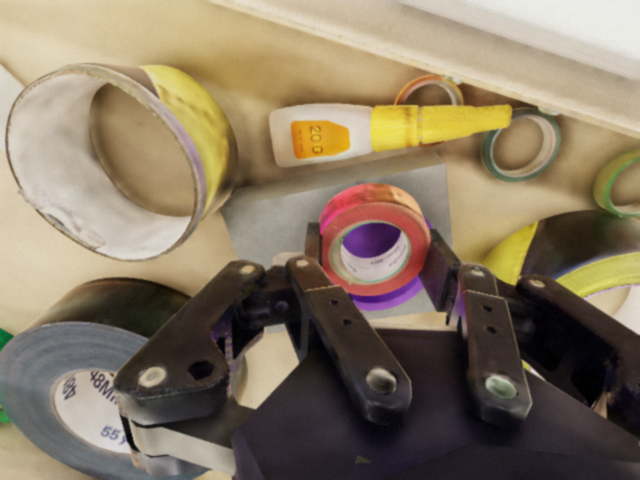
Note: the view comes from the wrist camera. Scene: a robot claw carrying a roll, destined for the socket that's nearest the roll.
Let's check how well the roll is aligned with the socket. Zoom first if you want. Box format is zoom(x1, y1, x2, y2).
zoom(210, 40, 540, 370)
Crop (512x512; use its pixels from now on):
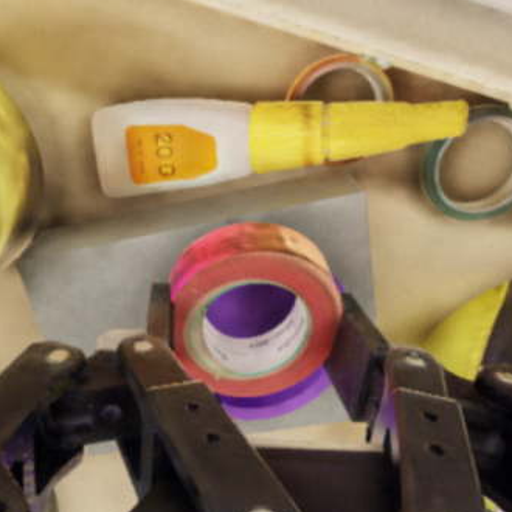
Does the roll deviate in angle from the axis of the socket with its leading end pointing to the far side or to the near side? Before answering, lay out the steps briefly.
If it were straight, the roll would be seen about 25° from end-on
It's seen about 35° from end-on
Its tail end leans 35 - 25 = 10° to the far side, so its leading end points to the near side
Answer: near side
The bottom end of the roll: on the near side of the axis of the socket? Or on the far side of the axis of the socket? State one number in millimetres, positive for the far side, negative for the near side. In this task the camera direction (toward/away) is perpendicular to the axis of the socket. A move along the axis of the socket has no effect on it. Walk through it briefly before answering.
Leading end at (247, 297), socket at (253, 339)
Gap along the axis ≈ 5.3 mm
Pushed straight in, it lands at (246, 290)
Its miss has a component of 49.1 px to the near side
Scale that way ≈ 2.73 px/mm
Offset = 49.1 / 2.73 = 18.0 mm
Answer: -18.0
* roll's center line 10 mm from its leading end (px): (250, 316)
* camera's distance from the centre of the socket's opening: 18.6 cm
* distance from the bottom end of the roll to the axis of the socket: 18.0 mm
